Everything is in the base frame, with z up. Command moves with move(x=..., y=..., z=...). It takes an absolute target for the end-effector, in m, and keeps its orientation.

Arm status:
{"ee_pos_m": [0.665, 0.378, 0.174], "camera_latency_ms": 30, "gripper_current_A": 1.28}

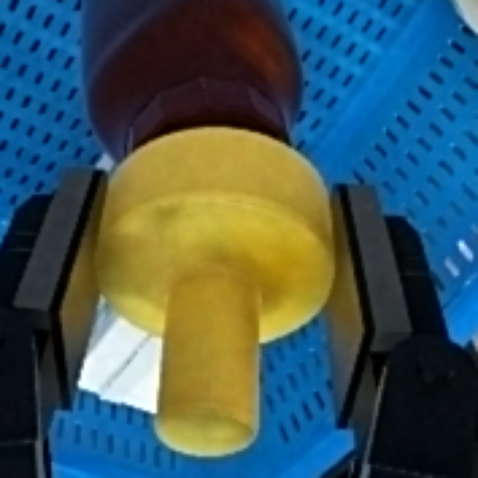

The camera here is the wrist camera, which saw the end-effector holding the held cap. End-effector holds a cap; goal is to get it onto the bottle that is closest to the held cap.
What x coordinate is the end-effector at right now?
0.665
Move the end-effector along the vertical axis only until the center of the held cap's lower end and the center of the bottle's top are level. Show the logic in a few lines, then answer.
Now at [0.665, 0.378, 0.174]
Move by [0.000, 0.000, -0.015]
x: 0.665 + 0.000 = 0.665
y: 0.378 + 0.000 = 0.378
z: 0.174 - 0.015 = 0.159
Final answer: move(x=0.665, y=0.378, z=0.159)
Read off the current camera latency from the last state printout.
30 ms
